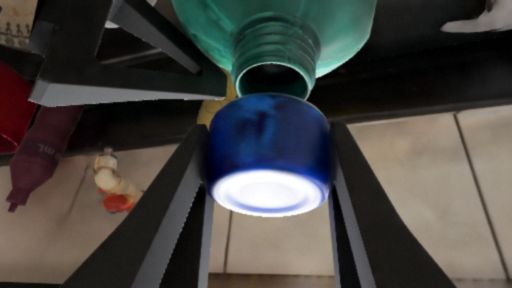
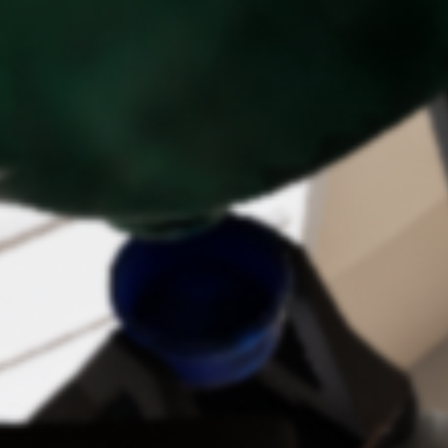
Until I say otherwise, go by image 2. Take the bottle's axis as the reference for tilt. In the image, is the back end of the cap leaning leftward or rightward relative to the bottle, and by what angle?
Rightward, 2°
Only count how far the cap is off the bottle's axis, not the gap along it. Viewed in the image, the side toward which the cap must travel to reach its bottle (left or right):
Left
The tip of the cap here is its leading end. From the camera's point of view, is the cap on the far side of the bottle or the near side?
The near side
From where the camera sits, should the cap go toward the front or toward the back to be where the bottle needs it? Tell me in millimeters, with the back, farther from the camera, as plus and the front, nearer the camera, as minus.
+5 mm
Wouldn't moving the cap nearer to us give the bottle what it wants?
No
